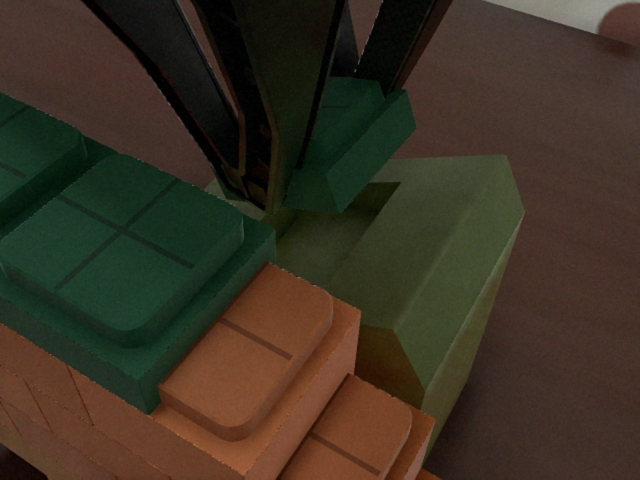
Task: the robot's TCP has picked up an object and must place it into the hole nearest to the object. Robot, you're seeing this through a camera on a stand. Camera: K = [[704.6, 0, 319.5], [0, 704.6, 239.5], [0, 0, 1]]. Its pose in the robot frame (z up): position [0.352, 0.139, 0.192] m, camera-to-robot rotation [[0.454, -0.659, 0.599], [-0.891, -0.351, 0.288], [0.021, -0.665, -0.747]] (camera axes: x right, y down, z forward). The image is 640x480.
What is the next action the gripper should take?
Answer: Swing the object's rear end 6° left and 2° away from the camera, pivoting on its leading end. Move the object 9.5 mm left and 5.4 mm away from the camera. Then push it straight in.
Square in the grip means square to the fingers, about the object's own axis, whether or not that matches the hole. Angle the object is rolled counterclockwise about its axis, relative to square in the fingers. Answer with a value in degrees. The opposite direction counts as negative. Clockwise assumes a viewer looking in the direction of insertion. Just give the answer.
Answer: 9
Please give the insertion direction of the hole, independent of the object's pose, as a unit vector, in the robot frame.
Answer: [0.00, -0.48, -0.88]
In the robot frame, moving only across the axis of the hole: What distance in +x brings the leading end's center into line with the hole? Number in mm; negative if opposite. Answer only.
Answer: -2.7
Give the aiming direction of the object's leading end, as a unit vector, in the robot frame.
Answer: [-0.04, -0.39, -0.92]
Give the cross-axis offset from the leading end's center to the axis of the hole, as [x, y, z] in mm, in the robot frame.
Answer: [-2.7, 9.3, -5.0]
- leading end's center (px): (321, 163)
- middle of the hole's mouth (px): (307, 228)
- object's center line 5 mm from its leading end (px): (313, 144)
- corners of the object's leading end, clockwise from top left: (225, 199), (306, 124), (417, 127), (340, 214)
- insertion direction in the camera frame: [0.41, 0.75, 0.52]
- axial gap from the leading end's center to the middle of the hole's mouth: 15.7 mm
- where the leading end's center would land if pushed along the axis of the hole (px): (349, 219)
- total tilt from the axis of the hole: 6°
